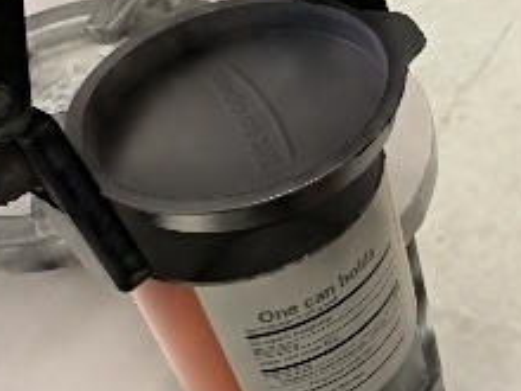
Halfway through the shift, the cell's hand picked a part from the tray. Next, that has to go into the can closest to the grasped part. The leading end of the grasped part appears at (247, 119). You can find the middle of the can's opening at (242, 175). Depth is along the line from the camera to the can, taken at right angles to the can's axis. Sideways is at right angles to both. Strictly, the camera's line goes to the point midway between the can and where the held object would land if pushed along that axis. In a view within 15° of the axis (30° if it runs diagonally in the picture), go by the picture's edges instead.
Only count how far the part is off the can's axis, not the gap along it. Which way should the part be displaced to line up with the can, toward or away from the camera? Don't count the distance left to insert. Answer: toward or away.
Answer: away
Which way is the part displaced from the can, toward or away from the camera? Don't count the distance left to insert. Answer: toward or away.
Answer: toward
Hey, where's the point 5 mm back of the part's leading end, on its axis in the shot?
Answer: (240, 100)
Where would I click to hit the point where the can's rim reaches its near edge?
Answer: (275, 270)
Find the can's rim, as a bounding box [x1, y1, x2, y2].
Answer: [101, 88, 379, 283]
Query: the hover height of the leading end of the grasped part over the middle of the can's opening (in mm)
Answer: 21
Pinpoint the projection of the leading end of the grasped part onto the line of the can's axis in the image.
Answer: (214, 100)
